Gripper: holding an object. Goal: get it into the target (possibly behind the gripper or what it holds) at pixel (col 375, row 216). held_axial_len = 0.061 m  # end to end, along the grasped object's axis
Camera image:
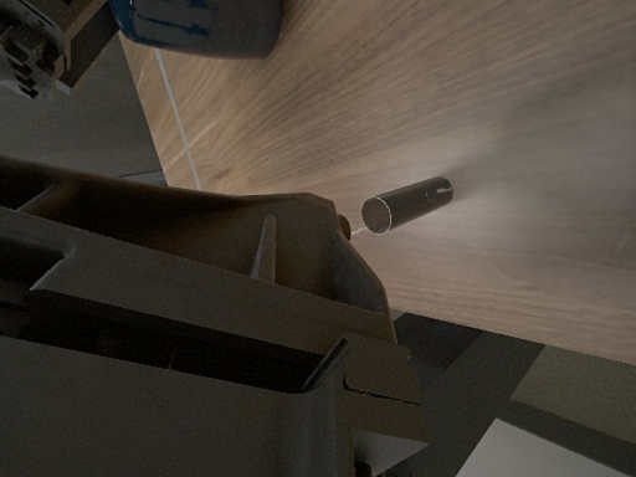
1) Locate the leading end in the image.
(338, 232)
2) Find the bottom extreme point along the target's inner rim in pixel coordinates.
(381, 233)
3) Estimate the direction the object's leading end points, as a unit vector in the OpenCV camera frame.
[0.80, -0.05, 0.59]
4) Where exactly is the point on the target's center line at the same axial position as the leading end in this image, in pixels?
(335, 231)
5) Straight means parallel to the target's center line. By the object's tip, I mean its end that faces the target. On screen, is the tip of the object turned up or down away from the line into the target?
down
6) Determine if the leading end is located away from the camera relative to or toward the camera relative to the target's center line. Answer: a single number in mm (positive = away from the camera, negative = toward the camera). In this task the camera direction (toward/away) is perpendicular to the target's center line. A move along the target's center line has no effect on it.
-1.6
